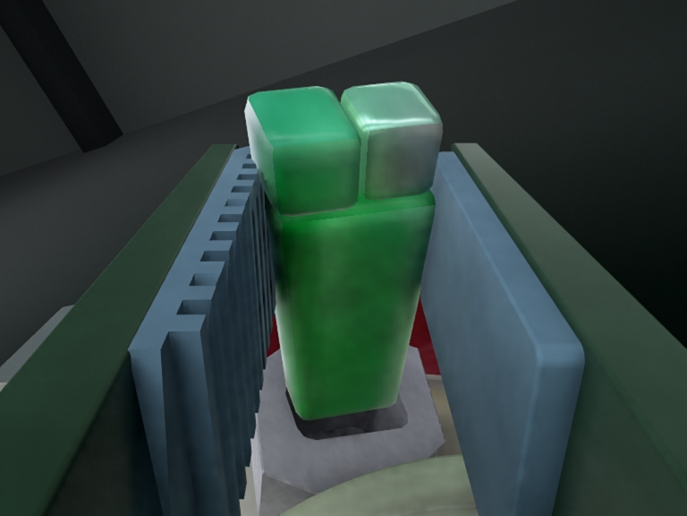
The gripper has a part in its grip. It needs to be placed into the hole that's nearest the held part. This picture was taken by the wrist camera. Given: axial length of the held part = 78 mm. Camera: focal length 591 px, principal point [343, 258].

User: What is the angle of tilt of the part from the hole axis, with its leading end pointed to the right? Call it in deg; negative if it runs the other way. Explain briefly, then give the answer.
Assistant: Leading end at [340, 395]
50 mm back along its center line: [349, 258]
If it were straight, that would be at [384, 260]
The difference has a component of 33.5 px to the left
At about 6.85 px/mm, that's 33.5 / 6.85 = 4.9 mm
Its back end leans asin(4.9 / 50) = 6° that way, so its leading end points to the right
Answer: 6

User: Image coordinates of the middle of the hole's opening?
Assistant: [346, 405]

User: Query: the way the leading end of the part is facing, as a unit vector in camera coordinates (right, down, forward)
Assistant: [-0.03, 0.59, 0.81]

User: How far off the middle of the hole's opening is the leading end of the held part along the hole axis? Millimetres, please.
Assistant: 3.2 mm

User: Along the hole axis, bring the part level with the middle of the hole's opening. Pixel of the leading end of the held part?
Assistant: [338, 401]

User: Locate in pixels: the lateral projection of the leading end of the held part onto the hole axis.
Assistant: [349, 399]
